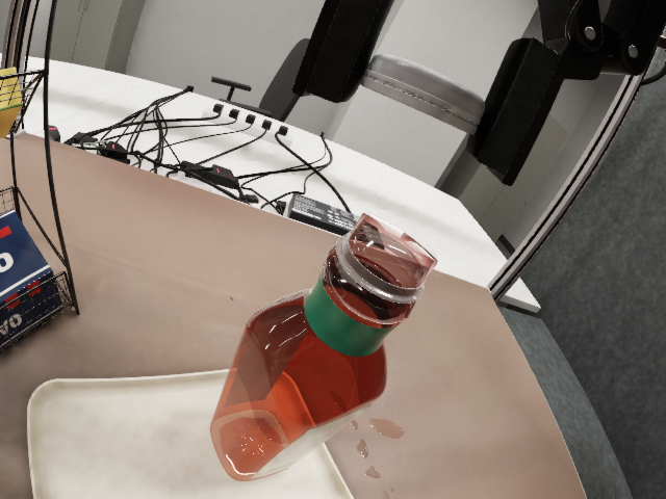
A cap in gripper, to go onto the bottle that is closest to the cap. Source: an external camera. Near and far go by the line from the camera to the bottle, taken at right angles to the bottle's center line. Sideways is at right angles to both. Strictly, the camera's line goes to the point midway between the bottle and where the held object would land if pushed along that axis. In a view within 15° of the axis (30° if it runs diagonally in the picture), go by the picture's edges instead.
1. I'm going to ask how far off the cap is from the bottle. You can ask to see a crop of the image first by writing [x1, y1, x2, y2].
[190, 0, 580, 390]
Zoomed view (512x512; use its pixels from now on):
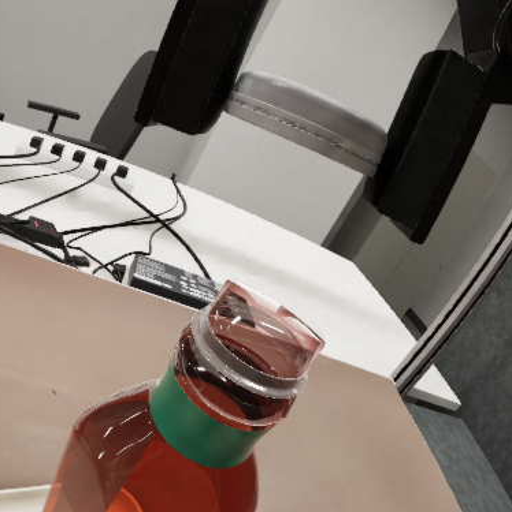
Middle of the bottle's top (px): (276, 311)
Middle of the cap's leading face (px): (299, 141)
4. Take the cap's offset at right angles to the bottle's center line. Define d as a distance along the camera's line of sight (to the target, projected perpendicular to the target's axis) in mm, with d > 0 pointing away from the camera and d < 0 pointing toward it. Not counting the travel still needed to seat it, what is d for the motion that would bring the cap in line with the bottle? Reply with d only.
7.4
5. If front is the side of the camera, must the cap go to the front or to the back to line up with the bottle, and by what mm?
To the back, 7.4 mm.
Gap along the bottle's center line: 45.7 mm
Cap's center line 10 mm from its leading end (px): (314, 106)
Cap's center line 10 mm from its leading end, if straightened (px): (317, 107)
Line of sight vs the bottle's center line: 68°
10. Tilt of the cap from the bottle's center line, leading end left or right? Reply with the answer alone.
Right
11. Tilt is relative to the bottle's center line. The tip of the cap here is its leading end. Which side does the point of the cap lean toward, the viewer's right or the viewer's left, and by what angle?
The viewer's right, 5°
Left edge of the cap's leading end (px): (226, 111)
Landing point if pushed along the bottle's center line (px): (217, 287)
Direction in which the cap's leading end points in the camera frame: [-0.33, 0.79, 0.52]
